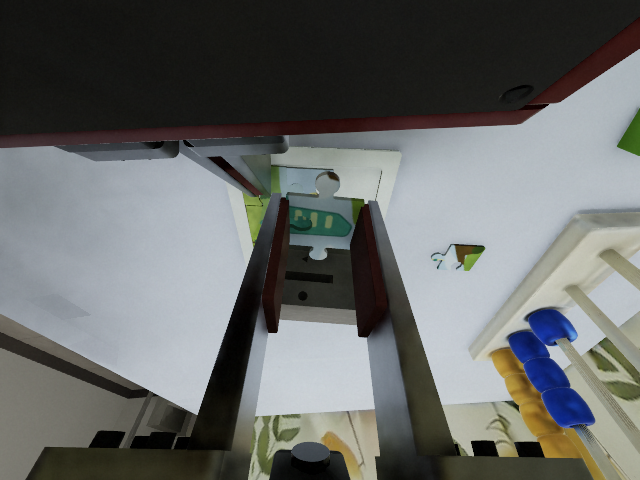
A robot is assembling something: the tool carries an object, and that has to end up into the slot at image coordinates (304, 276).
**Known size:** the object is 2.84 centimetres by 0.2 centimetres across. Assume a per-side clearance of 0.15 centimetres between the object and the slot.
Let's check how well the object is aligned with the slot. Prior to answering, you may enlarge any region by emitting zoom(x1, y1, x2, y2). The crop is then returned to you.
zoom(220, 130, 400, 310)
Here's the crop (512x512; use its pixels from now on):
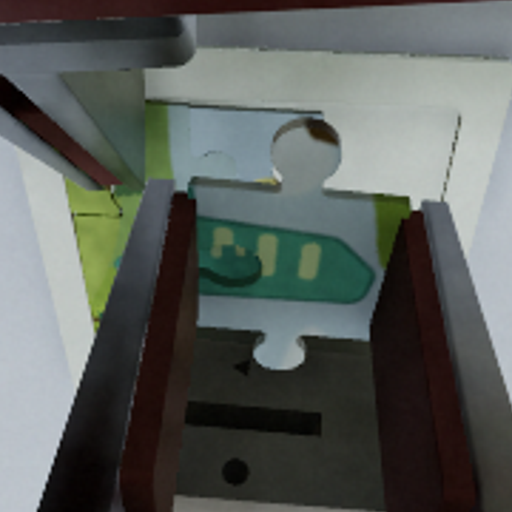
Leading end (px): (277, 365)
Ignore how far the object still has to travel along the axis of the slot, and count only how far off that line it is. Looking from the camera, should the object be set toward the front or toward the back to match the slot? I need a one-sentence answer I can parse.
It should be set toward the front.
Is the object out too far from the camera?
Yes
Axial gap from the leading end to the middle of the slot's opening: 18.3 mm
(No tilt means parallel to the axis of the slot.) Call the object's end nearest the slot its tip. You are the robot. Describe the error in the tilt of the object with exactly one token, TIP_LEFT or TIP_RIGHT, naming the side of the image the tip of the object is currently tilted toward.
TIP_RIGHT
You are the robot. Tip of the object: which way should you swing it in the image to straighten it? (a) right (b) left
b
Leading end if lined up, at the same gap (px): (248, 371)
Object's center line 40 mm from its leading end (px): (302, 183)
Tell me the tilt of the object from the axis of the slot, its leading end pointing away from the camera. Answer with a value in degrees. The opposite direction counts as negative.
-5
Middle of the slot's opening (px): (239, 417)
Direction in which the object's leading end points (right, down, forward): [-0.09, 0.63, 0.77]
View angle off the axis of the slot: 25°
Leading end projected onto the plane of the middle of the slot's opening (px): (265, 410)
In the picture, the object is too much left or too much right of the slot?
Too much right
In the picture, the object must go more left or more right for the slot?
More left
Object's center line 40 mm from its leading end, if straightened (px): (317, 207)
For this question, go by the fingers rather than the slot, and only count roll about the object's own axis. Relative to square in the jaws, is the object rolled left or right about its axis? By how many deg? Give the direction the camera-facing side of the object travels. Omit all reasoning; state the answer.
Left, 1°
